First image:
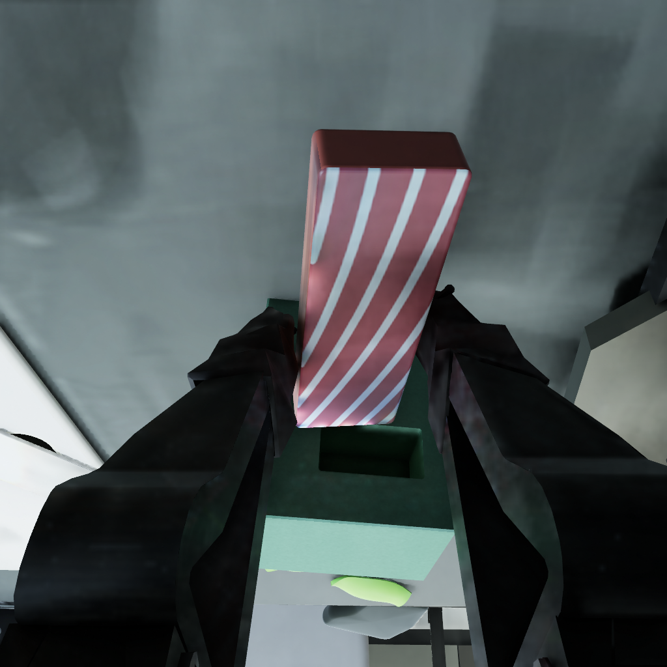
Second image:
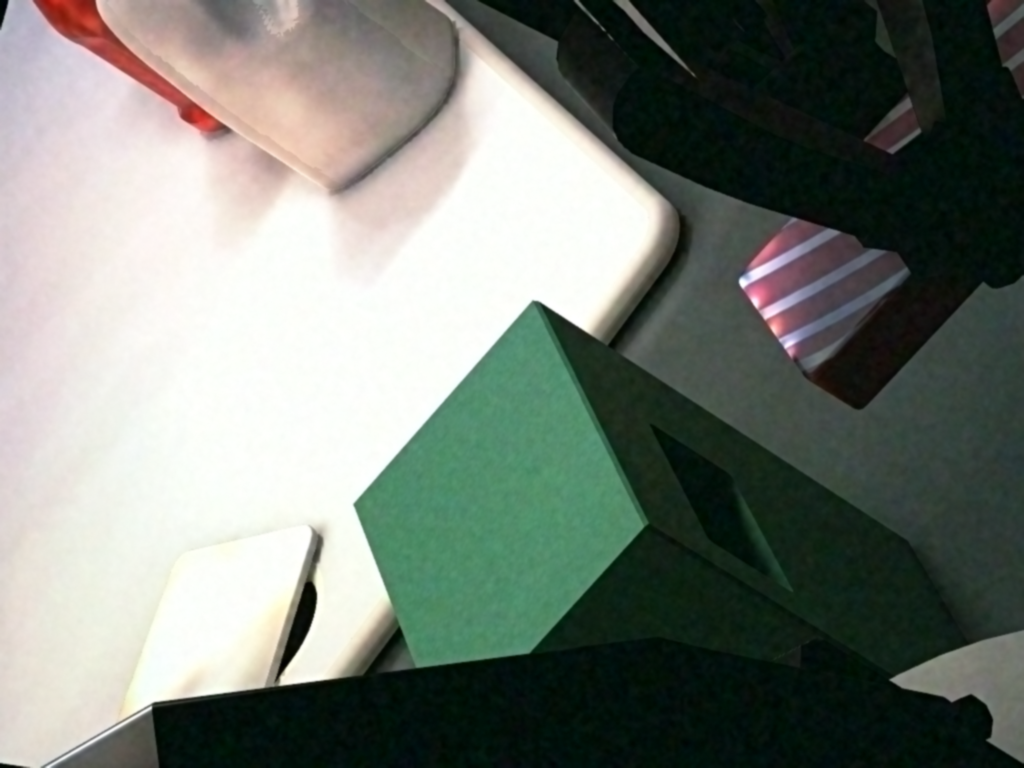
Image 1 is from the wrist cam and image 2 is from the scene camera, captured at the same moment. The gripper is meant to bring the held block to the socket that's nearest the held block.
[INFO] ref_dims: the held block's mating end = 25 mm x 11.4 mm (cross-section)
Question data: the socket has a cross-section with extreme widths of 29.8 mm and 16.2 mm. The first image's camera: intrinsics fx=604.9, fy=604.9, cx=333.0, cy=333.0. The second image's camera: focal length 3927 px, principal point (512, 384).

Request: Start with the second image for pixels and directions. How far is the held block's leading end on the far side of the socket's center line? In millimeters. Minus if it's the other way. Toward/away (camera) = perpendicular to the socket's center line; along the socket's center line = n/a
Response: +8.4
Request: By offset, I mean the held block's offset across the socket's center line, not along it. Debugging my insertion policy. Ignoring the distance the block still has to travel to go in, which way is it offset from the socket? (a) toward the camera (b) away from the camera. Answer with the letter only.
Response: b
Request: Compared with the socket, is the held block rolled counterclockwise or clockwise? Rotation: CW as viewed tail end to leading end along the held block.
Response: Counterclockwise
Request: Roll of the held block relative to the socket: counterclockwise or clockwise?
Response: Counterclockwise
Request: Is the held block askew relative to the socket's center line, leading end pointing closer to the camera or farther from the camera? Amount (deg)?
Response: 0.7° closer
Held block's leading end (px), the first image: (342, 407)
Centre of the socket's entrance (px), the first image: (371, 448)
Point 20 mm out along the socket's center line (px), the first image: (383, 411)
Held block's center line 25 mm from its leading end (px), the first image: (354, 346)
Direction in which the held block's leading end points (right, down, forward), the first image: [-0.09, 0.64, 0.76]
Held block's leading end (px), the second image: (796, 346)
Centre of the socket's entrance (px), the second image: (720, 506)
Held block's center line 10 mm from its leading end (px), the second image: (845, 293)
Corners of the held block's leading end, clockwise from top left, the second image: (733, 278), (785, 311), (860, 415), (807, 383)
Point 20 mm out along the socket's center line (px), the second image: (817, 400)
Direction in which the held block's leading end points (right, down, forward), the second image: [-0.65, 0.72, 0.25]
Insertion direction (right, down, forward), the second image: [-0.64, 0.72, 0.27]
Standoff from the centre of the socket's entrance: 21.7 mm
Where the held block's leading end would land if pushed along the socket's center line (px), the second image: (692, 460)
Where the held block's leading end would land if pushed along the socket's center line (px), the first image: (333, 448)
